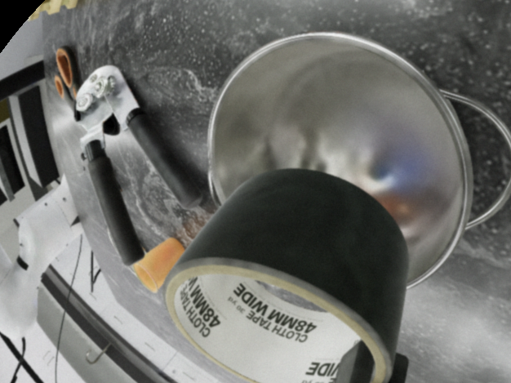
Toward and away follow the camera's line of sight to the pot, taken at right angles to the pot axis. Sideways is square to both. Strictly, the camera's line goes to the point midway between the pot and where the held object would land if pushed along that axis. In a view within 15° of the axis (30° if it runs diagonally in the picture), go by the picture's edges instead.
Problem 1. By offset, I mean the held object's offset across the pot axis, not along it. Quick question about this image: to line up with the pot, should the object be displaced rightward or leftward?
It should be displaced leftward.

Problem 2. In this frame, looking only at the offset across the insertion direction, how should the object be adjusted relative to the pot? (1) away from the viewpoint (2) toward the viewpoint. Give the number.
2

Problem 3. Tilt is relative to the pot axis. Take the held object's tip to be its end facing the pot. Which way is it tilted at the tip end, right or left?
left

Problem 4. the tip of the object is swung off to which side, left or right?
left
